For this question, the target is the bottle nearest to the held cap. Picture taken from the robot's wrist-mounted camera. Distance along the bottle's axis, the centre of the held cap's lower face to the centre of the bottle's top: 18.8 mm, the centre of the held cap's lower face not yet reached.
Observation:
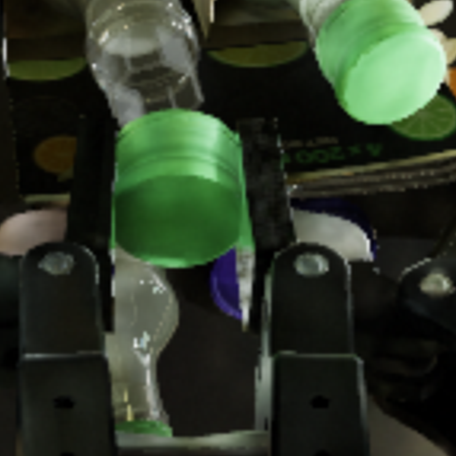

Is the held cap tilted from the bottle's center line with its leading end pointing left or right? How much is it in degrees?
Right, 9 degrees
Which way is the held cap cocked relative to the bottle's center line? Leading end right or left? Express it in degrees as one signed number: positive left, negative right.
-9
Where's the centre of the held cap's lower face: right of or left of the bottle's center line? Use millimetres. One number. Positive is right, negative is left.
+0.4
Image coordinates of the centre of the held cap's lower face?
x=174, y=158
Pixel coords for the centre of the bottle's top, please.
x=156, y=99
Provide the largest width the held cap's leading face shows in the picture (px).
132 px
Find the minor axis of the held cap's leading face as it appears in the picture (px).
94 px
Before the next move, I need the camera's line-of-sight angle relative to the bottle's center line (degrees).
40 degrees
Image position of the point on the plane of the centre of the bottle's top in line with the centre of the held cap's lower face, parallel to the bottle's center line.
x=157, y=98
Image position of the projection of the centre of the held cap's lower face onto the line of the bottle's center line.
x=172, y=158
